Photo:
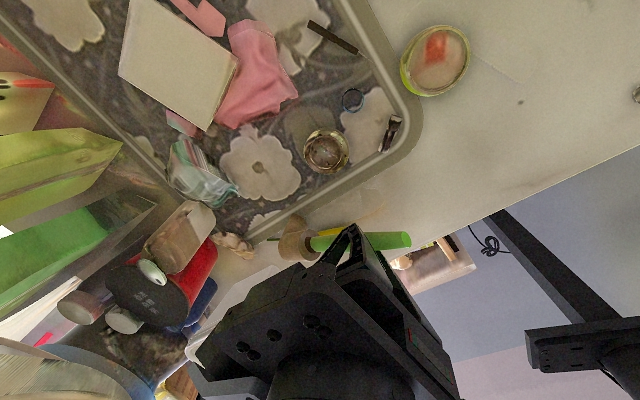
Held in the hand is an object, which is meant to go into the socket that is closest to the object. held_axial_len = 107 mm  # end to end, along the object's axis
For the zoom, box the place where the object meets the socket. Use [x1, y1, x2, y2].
[280, 190, 380, 290]
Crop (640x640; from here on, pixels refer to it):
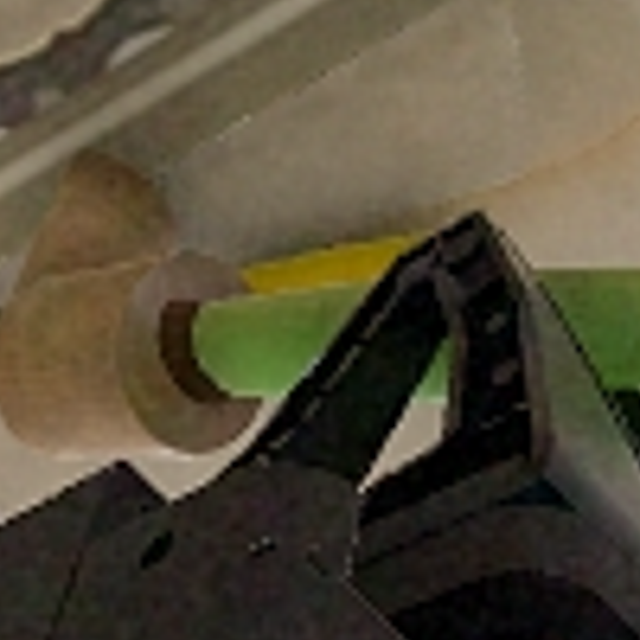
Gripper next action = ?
Swing the object's back end 7° farther from the camera, pivoting on its leading end. Then slide it straight in.
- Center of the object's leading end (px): x=219, y=350
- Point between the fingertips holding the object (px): x=496, y=315
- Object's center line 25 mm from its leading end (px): x=313, y=344
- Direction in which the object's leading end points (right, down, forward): [-0.54, 0.18, 0.82]
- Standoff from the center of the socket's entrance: 5 mm
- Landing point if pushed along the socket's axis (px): x=199, y=352
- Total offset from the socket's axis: 0 mm
